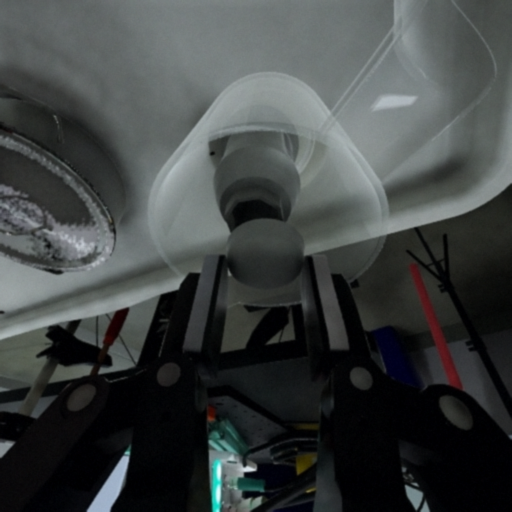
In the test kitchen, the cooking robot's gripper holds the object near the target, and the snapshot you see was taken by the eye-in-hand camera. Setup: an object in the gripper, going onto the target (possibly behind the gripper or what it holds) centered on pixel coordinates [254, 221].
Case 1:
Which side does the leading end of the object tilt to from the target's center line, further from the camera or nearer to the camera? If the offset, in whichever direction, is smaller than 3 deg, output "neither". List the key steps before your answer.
If it were straight, the object would be seen about 45° from end-on
It's seen about 44° from end-on
Its back end leans 45 - 44 = 1° nearer to the camera, so its leading end points further from the camera
Answer: neither
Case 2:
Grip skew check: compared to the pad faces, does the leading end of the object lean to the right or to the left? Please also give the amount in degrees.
0 deg
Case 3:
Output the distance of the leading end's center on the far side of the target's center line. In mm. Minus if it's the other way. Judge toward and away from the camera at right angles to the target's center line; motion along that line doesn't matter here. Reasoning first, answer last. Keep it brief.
Leading end at [265, 249], target at [254, 221]
Gap along the axis ≈ 10.9 mm
Pushed straight on, it lands at [265, 231]
Its miss has a component of 9.8 px further from the camera
Scale that way ≈ 1.92 px/mm
Offset = 9.8 / 1.92 = 5.1 mm
Answer: 5.1
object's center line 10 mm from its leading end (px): [264, 269]
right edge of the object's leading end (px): [304, 251]
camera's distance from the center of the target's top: 10.6 cm
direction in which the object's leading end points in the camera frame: [0.03, -0.71, 0.71]
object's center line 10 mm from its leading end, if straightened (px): [264, 269]
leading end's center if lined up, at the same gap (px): [253, 239]
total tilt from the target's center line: 1 deg
